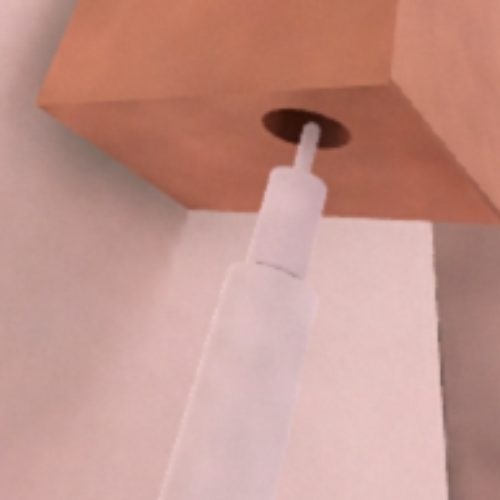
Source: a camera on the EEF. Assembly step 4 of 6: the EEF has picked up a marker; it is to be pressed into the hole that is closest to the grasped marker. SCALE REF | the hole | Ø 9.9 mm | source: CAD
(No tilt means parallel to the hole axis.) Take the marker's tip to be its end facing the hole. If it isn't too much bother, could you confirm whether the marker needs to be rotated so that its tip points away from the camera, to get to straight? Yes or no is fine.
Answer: No

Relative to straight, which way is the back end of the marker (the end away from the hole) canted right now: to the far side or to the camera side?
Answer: Camera side

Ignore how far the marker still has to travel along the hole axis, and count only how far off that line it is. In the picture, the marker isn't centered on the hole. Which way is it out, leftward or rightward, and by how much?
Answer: Rightward, 0.7 mm

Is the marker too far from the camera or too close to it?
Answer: Too close to the camera, by 4.9 mm.

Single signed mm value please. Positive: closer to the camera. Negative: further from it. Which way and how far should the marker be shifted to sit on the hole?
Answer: -4.9

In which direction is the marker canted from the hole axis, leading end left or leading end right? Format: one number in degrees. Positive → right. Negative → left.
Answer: 5

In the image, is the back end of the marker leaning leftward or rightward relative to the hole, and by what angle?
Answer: Leftward, 5°

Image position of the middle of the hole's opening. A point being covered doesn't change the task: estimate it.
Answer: x=306, y=129

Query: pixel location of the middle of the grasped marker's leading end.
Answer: x=313, y=123

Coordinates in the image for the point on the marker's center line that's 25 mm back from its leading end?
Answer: x=241, y=402

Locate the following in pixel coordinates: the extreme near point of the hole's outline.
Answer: x=309, y=110

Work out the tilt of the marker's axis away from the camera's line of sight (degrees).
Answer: 62°

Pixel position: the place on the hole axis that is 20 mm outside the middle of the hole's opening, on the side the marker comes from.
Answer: x=270, y=335

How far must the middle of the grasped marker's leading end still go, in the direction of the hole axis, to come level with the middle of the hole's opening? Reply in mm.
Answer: 1.3 mm

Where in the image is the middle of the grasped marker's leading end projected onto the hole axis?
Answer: x=304, y=140

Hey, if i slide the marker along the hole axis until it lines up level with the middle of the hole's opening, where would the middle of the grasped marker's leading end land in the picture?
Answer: x=315, y=112

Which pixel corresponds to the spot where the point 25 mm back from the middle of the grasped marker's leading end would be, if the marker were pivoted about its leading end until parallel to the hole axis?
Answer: x=265, y=414
